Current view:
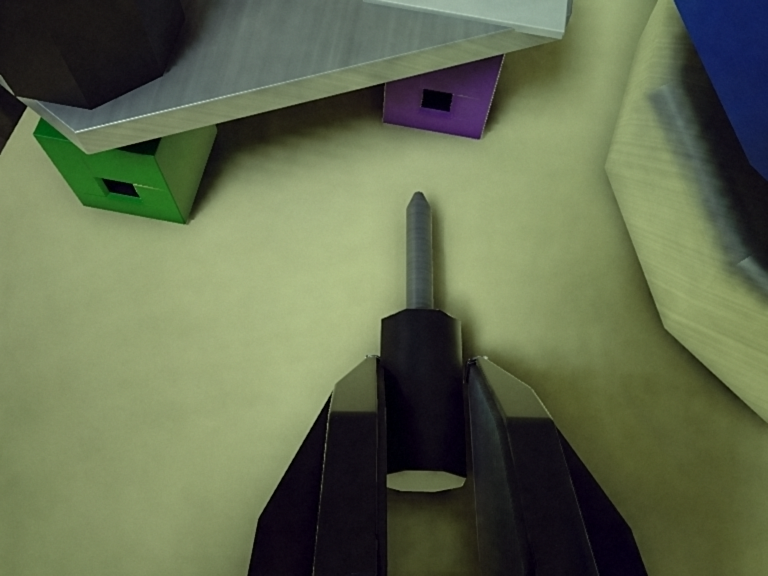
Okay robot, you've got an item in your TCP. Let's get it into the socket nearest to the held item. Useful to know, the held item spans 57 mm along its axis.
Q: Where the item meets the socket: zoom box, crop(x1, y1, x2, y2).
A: crop(260, 0, 600, 340)
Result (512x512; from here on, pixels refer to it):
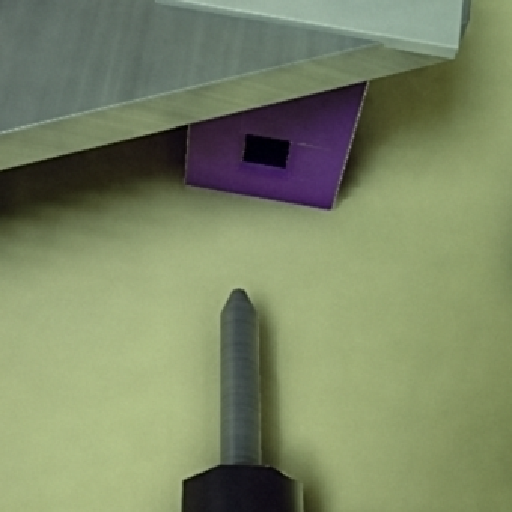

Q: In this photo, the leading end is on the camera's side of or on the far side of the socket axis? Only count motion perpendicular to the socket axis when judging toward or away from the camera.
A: far side

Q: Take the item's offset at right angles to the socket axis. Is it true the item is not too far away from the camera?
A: No

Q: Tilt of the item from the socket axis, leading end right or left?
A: left

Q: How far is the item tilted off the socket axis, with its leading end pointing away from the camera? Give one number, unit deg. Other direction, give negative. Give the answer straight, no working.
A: 6

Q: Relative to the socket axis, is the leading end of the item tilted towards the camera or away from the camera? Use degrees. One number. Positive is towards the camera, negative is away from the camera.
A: -6

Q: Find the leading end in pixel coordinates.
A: (238, 290)

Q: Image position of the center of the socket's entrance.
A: (265, 154)

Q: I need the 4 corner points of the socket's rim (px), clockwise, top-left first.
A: (245, 135), (289, 143), (285, 172), (242, 165)

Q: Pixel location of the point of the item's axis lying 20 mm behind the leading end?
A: (239, 422)

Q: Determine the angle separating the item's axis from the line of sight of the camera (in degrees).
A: 53

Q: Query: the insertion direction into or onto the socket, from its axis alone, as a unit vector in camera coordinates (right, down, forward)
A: [0.19, -0.90, 0.39]

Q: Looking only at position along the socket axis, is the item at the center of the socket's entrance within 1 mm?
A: no

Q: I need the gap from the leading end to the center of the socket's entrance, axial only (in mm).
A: 20.9

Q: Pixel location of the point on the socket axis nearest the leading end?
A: (240, 281)

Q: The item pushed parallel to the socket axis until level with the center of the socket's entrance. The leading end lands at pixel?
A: (263, 165)
